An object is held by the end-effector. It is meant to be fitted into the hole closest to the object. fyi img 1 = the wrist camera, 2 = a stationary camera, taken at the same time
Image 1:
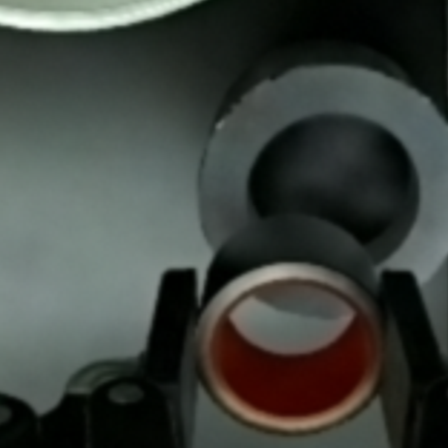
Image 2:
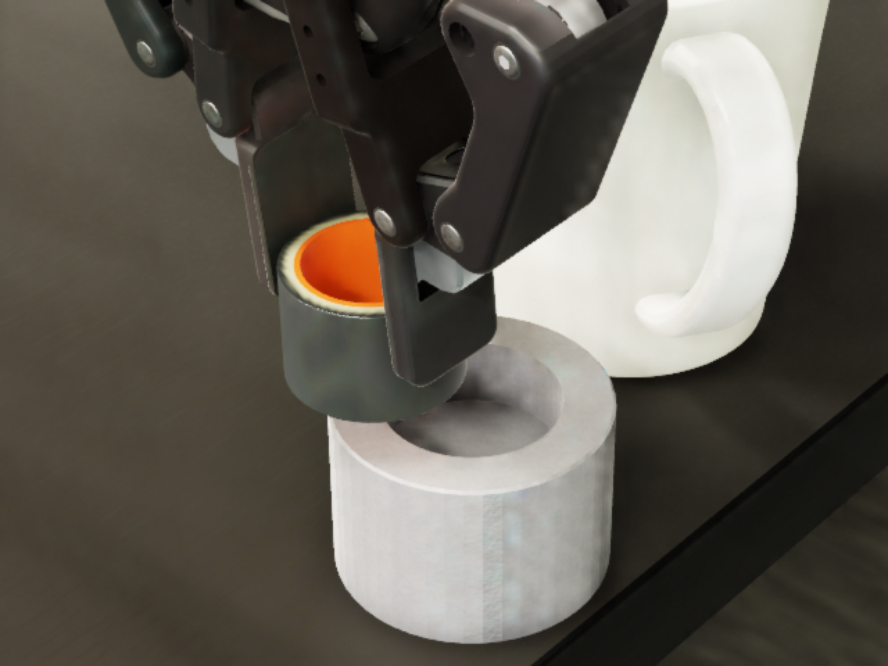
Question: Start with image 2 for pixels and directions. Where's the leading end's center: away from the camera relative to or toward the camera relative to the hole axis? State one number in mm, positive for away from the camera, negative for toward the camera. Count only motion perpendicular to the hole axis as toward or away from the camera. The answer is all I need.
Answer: -4.9

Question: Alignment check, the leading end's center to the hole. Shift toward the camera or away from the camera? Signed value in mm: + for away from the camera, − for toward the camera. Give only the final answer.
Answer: 4.9

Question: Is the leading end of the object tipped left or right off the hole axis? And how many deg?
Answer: 0 deg

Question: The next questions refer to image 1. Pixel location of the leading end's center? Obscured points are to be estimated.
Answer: [291, 296]

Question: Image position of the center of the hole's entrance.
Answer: [333, 198]

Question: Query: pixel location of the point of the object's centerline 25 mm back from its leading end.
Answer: [293, 353]

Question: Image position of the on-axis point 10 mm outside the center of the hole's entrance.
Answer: [336, 213]

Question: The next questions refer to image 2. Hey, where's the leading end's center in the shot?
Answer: [375, 366]

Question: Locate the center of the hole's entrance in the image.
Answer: [471, 398]

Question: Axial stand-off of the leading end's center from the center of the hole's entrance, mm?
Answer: 12.3 mm

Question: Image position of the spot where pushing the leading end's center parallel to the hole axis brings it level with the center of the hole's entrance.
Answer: [377, 415]

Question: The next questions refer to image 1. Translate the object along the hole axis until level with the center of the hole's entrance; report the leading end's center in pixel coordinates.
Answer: [290, 273]
